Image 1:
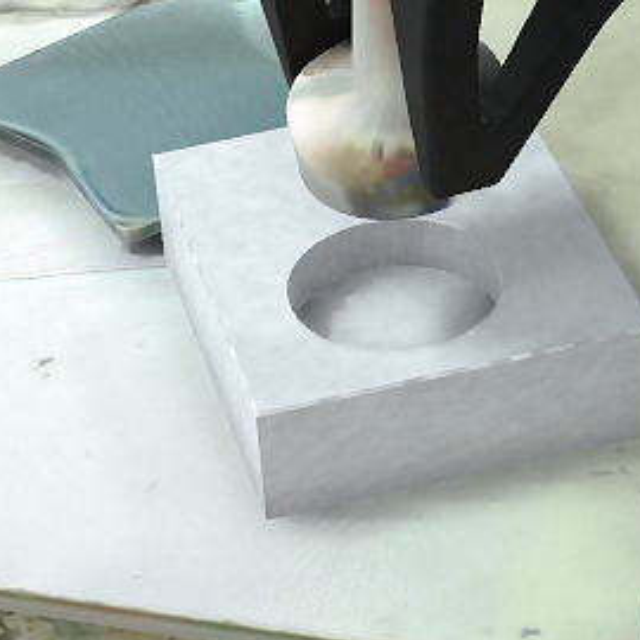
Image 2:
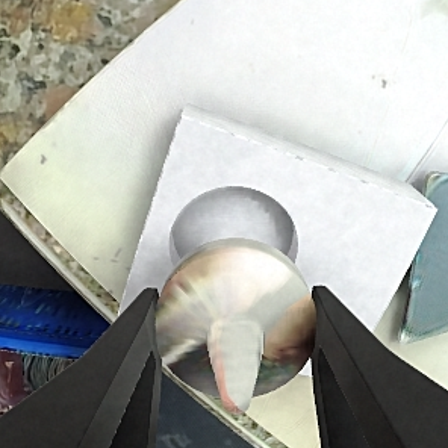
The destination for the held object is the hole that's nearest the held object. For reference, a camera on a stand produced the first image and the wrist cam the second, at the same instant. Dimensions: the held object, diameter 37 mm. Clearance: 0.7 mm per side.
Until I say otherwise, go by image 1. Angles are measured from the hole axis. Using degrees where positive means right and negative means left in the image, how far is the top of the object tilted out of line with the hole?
-6°

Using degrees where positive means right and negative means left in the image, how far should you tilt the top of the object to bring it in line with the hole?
6°

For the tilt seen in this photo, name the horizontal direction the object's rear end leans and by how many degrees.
Left, 6°

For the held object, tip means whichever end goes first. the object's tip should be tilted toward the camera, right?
yes

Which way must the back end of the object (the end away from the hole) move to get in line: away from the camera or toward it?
Away from the camera

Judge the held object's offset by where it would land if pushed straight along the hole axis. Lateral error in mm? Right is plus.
3.2 mm

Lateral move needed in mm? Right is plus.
-3.2 mm

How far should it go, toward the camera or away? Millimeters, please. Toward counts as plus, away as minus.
+2.3 mm

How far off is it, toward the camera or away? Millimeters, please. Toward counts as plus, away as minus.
-2.3 mm

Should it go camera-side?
Yes.
